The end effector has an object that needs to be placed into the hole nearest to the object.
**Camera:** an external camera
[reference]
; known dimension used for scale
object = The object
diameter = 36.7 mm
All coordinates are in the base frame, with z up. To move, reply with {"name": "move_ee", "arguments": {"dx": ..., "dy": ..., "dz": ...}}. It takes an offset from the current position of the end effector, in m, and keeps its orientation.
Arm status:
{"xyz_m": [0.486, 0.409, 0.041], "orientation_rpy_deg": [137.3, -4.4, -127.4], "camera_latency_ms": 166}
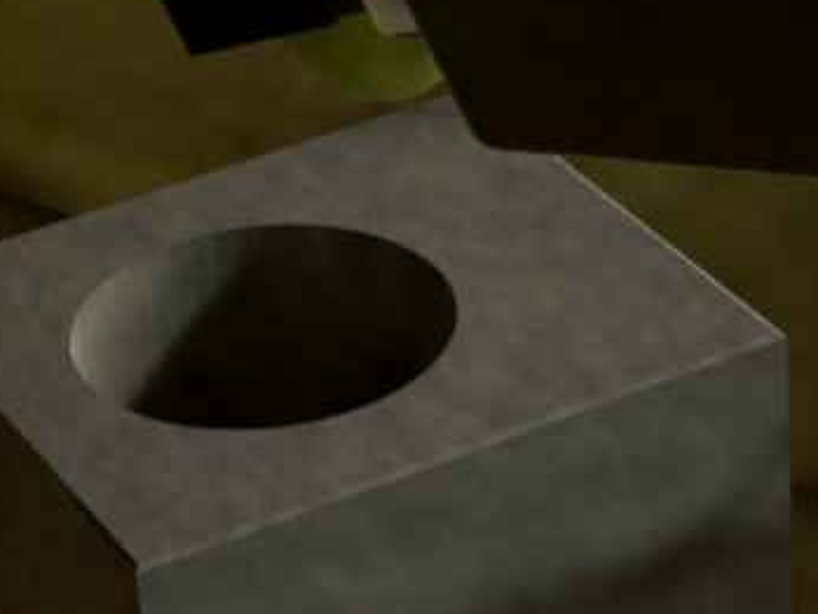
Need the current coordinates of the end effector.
[0.486, 0.409, 0.041]
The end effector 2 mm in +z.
{"name": "move_ee", "arguments": {"dx": 0.000, "dy": 0.000, "dz": 0.002}}
